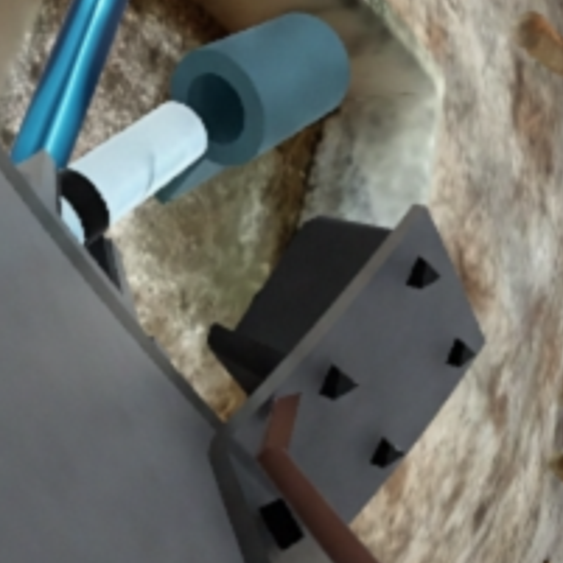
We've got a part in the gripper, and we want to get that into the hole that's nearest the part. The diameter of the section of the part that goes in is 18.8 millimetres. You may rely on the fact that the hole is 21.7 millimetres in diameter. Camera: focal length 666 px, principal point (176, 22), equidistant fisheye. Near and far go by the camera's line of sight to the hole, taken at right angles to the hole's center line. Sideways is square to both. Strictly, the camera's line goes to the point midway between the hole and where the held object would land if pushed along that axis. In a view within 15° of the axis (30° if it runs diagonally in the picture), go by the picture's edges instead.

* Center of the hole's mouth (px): (214, 109)
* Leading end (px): (181, 130)
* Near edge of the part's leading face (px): (201, 120)
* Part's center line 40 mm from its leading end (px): (87, 197)
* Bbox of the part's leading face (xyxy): [156, 101, 207, 158]
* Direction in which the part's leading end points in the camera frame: [0.61, -0.33, 0.72]
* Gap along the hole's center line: 4 mm
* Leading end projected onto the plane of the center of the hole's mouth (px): (191, 125)
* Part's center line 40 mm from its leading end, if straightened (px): (75, 180)
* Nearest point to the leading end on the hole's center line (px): (204, 114)

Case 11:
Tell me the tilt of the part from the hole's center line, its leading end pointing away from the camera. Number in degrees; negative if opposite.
1

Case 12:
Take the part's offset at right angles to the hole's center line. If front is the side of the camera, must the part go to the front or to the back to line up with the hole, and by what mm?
To the front, 12 mm.

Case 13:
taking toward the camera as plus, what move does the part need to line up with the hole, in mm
+12 mm

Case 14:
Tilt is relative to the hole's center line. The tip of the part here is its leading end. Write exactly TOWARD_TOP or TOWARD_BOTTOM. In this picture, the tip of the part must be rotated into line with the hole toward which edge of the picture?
TOWARD_BOTTOM

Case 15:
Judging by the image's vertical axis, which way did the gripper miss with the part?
Down

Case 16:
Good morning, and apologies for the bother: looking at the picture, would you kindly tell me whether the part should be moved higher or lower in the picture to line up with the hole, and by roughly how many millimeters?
Higher, by 1 mm
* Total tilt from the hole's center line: 8 degrees
